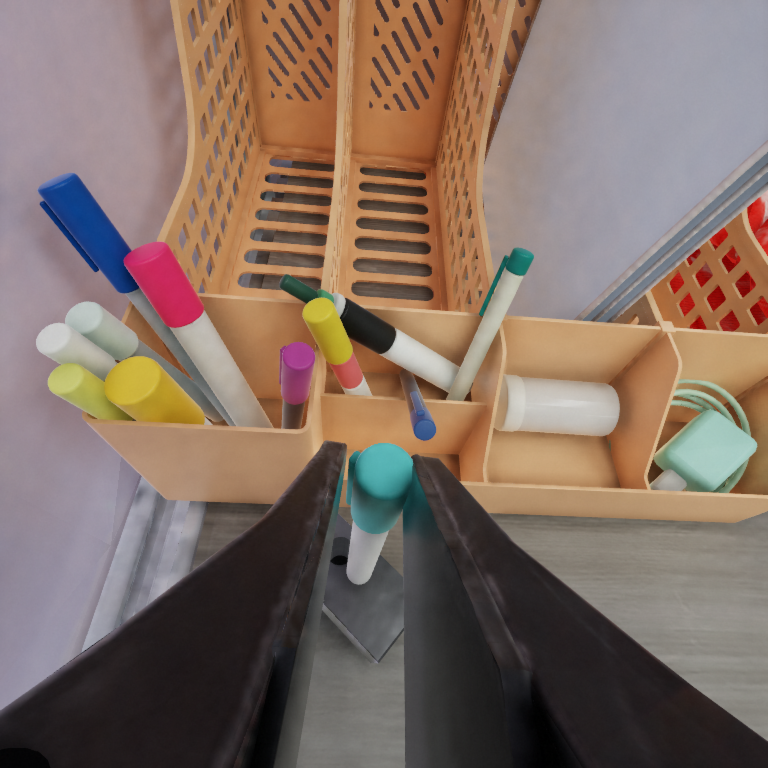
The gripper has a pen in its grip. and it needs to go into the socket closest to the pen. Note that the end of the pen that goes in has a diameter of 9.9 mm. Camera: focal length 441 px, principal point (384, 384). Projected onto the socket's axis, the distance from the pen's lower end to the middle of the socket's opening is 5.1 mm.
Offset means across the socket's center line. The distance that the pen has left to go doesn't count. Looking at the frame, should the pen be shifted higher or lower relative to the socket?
Higher
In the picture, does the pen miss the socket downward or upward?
It misses downward in the picture.
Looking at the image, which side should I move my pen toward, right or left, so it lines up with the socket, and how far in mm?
Left, 7.8 mm
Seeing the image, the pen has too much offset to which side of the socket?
The right
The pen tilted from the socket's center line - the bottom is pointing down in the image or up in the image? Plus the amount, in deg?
down, 0.6 degrees
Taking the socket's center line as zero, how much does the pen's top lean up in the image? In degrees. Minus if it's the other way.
0.6
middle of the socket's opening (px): (340, 550)
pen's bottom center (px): (359, 571)
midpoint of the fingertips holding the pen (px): (387, 441)
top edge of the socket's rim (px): (341, 536)
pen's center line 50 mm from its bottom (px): (367, 540)
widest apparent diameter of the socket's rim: 29 px
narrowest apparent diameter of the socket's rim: 27 px
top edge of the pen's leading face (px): (359, 558)
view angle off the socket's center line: 11.5 degrees
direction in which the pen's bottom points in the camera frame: [-0.10, 0.54, 0.84]
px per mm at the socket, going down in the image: 2.5
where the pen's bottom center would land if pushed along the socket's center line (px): (358, 573)
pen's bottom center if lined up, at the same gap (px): (340, 548)
